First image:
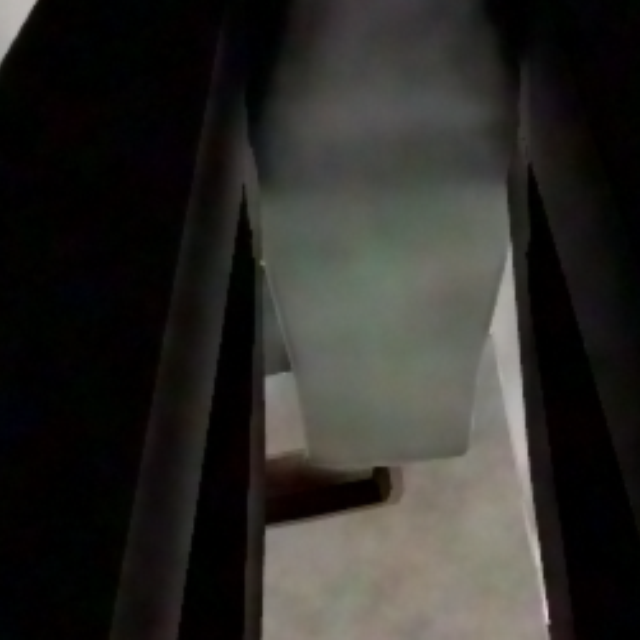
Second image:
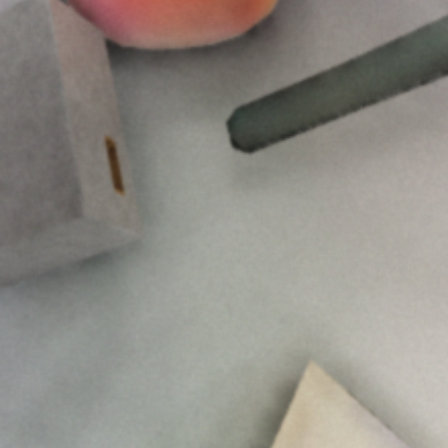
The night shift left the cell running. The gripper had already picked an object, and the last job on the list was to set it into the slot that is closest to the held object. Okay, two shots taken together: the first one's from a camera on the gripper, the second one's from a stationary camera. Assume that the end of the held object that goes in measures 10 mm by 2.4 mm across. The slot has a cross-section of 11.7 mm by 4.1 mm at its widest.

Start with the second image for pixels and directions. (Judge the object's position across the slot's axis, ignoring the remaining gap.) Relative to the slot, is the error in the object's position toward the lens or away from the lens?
Toward the lens
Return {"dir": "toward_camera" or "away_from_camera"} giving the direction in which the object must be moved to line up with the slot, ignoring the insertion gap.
{"dir": "away_from_camera"}
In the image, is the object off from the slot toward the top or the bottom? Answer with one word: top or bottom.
bottom
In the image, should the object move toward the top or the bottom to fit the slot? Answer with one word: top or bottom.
top
